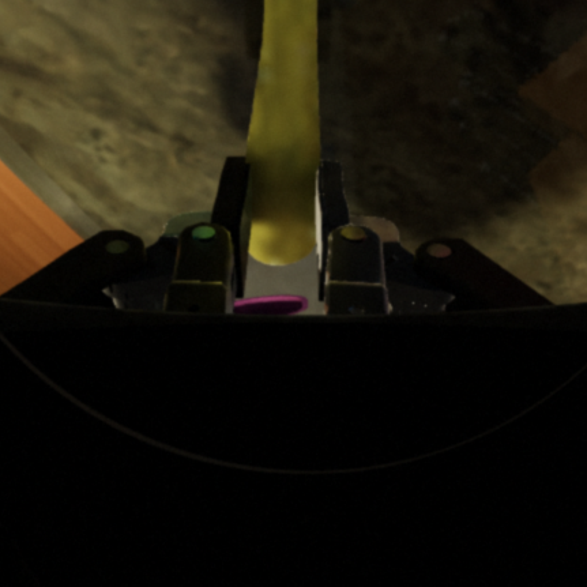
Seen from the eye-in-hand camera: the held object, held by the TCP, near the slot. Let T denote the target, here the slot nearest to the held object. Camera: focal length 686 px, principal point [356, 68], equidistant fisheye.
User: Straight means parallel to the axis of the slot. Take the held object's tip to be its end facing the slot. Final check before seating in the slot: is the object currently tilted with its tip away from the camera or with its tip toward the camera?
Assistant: It is tilted with its tip 3.8° toward the camera.

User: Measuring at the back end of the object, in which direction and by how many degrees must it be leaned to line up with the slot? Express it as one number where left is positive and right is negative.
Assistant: +6.7°

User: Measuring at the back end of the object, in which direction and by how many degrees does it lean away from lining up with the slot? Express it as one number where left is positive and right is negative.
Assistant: -6.7°

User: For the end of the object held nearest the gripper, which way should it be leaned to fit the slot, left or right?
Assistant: left

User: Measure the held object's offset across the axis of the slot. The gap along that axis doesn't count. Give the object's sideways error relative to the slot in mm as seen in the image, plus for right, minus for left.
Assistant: +9 mm

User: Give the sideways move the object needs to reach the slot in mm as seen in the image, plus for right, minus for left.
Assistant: -9 mm

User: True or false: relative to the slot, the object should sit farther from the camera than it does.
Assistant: True

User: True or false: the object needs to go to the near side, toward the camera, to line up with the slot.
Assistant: False
